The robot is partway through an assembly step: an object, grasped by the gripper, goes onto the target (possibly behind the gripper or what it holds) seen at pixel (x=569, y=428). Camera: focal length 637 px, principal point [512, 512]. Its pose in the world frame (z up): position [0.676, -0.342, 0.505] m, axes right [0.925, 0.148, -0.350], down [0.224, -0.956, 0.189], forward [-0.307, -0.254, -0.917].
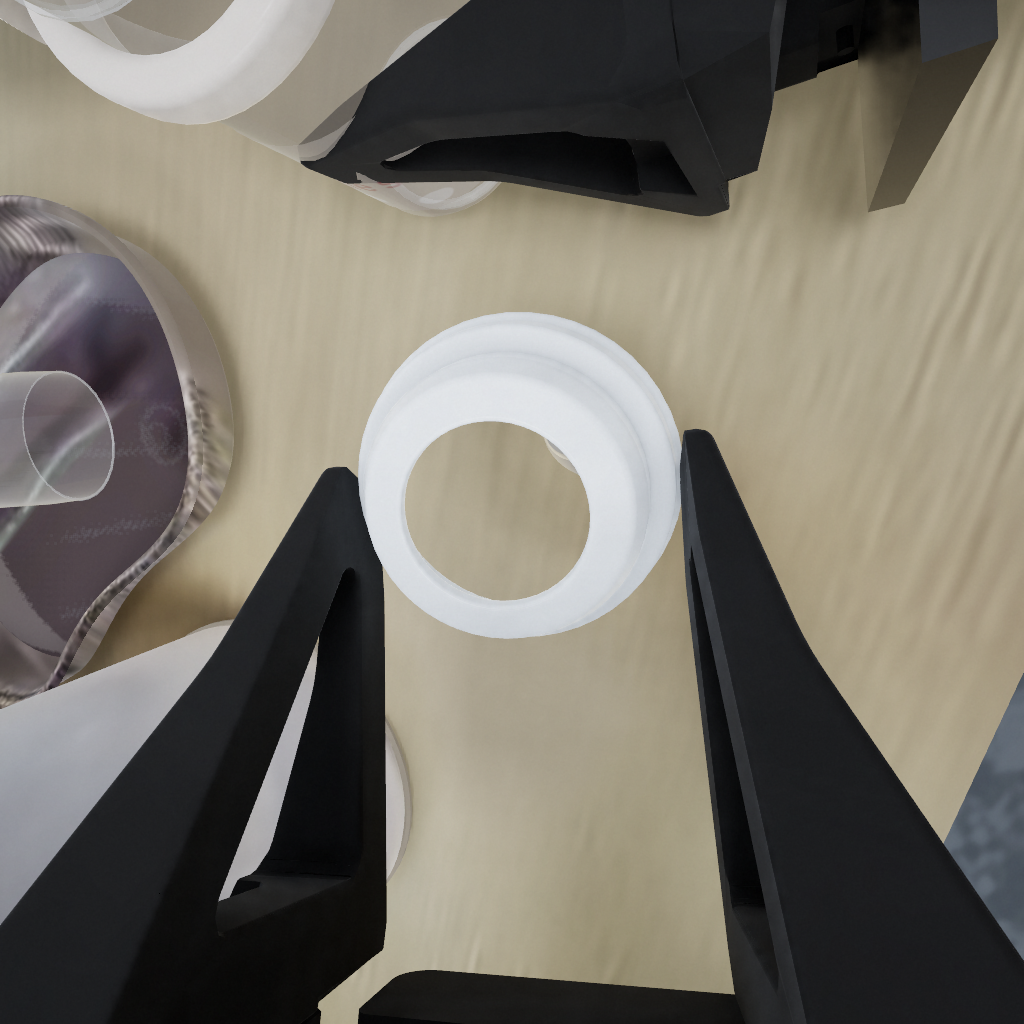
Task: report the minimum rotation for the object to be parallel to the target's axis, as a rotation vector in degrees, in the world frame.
[-3, -12, 0]
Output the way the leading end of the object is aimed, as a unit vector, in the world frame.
[-0.20, 0.06, -0.98]
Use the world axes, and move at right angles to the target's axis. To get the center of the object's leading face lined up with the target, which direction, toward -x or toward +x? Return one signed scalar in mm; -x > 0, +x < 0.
-3.7
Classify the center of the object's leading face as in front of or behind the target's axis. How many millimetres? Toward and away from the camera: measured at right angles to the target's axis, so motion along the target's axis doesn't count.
7.1 mm behind
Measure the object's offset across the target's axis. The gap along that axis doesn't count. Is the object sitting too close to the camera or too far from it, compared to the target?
Too far
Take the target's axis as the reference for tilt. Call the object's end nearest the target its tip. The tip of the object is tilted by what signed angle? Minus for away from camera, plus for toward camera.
-8.7°
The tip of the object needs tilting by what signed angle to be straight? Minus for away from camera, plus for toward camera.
+8.7°
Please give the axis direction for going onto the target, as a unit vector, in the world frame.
[0.00, 0.00, -1.00]
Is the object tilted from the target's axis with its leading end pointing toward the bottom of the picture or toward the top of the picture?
Up
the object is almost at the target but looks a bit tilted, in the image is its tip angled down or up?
its tip is angled up.
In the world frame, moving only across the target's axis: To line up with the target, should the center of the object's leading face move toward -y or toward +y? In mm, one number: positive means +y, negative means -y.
+7.8
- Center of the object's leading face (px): [520, 476]
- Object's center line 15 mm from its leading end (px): [505, 500]
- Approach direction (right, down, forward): [0.35, -0.19, 0.92]
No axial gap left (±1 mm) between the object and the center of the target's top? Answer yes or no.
No
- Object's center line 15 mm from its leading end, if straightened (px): [485, 490]
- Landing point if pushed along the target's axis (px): [542, 467]
